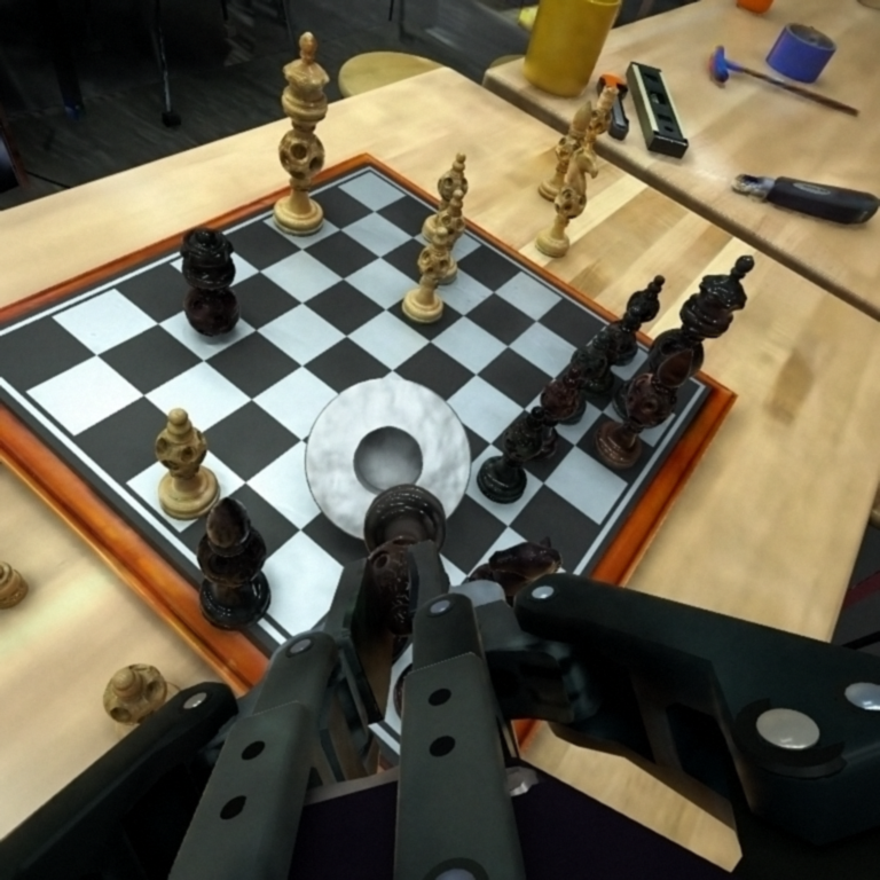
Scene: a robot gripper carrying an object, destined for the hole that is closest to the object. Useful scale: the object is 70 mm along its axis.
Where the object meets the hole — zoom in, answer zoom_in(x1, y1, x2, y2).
zoom_in(230, 330, 560, 660)
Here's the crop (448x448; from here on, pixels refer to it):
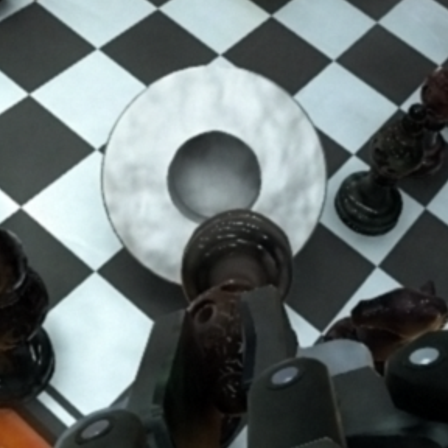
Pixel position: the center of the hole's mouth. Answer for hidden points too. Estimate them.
(214, 178)
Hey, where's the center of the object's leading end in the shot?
(238, 262)
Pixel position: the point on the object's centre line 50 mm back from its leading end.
(236, 351)
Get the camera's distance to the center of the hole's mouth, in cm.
26.4 cm
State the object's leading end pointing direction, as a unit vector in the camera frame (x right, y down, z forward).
[-0.05, -0.21, 0.98]
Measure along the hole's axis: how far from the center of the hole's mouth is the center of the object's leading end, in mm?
Can't tell exactly when looking along the axis: probably 49 to 76 mm. A look from the side would settle it.
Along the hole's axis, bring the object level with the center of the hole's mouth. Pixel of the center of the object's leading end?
(241, 232)
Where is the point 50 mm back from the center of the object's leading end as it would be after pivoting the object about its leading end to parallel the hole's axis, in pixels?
(233, 306)
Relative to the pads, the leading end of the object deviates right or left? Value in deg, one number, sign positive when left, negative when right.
0
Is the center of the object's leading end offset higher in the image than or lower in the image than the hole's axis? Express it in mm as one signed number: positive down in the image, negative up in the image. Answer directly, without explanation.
+17.4
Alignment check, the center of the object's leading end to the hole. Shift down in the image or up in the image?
up
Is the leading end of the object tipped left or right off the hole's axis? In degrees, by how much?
left, 1°
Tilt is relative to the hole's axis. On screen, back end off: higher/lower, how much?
Lower, 11°
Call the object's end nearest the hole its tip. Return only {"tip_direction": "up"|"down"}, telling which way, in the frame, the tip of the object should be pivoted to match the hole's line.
{"tip_direction": "down"}
